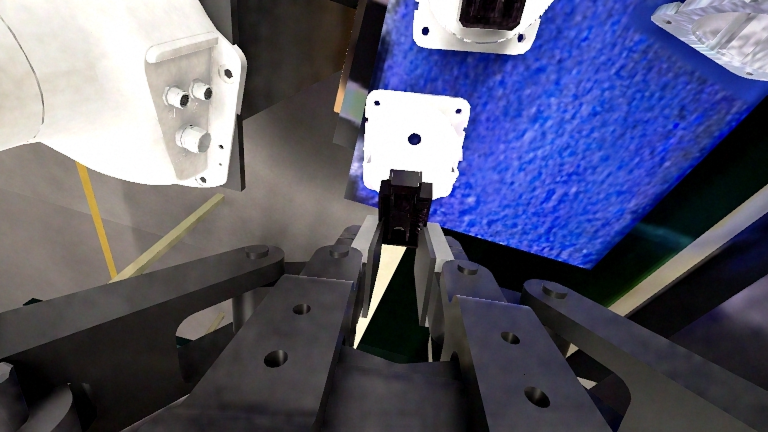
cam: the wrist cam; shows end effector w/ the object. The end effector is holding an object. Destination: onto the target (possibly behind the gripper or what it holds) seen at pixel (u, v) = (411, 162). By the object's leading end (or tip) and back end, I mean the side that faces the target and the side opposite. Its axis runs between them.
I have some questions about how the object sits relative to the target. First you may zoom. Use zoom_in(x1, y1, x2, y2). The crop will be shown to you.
zoom_in(330, 90, 530, 290)
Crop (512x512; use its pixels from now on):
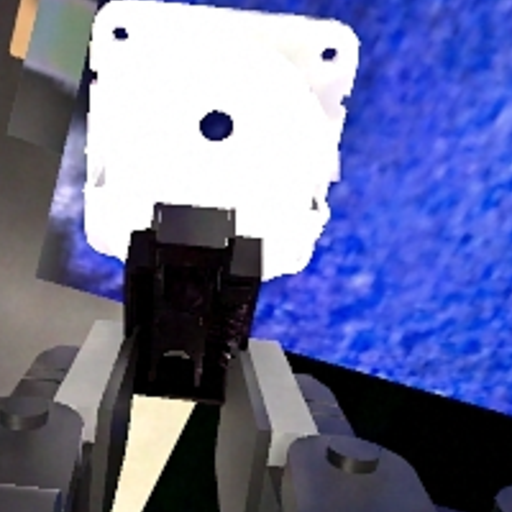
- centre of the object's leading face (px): [189, 294]
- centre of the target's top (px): [208, 185]
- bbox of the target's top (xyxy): [84, 53, 339, 294]
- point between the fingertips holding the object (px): [178, 406]
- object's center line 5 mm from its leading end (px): [187, 320]
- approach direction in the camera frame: [0.10, -0.55, 0.83]
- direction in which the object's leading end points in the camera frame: [0.12, -0.76, 0.64]
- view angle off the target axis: 23°
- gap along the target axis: 20 mm
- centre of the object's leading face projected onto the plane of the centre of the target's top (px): [194, 232]
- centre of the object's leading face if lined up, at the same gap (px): [206, 242]
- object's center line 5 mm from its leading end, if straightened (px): [188, 312]

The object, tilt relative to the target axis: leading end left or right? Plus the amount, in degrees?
right, 2°

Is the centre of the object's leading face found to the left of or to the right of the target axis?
left

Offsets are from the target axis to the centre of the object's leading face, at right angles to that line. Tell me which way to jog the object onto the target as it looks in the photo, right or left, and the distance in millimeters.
Right, 2 millimeters

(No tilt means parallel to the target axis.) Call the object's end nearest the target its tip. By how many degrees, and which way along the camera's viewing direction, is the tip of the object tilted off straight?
16° toward the camera

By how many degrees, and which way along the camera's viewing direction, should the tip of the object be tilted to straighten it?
16° away from the camera

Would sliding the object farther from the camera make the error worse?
Yes
